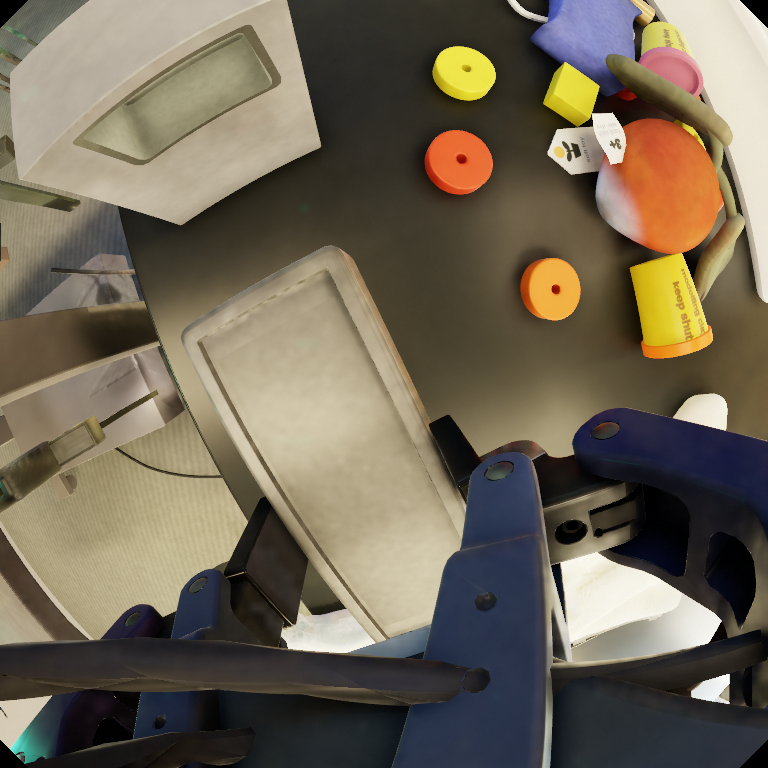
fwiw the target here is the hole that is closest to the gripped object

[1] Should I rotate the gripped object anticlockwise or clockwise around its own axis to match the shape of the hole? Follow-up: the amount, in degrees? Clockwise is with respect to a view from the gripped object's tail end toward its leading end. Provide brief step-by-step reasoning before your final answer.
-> Across its leading end, its midline runs from (199, 326) to (344, 246)
Matched to the hole, that would run from (199, 326) to (344, 246)
So it's rolled about 0°
So: 0°
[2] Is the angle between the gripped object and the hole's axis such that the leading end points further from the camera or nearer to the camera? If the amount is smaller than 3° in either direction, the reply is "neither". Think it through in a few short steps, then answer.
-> If it were straight, the gripped object would be seen about 83° from end-on
It's seen about 81° from end-on
Its tail end leans 83 - 81 = 2° nearer to the camera, so its leading end points further from the camera
So: neither
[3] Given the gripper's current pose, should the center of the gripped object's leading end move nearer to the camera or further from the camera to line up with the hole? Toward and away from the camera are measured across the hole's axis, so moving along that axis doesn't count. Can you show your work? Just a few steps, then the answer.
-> Leading end at (267, 286), hole at (183, 102)
Gap along the axis ≈ 65.8 mm
Pushed straight in, it lands at (188, 112)
Its miss has a component of 10.9 px further from the camera
Scale that way ≈ 1.76 px/mm
Offset = 10.9 / 1.76 = 6.2 mm
So: nearer
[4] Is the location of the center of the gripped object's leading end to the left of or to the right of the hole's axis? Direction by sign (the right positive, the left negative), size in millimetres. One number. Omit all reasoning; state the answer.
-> 0.4
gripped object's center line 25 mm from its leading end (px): (306, 364)
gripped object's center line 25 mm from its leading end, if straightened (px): (306, 363)
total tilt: 2°
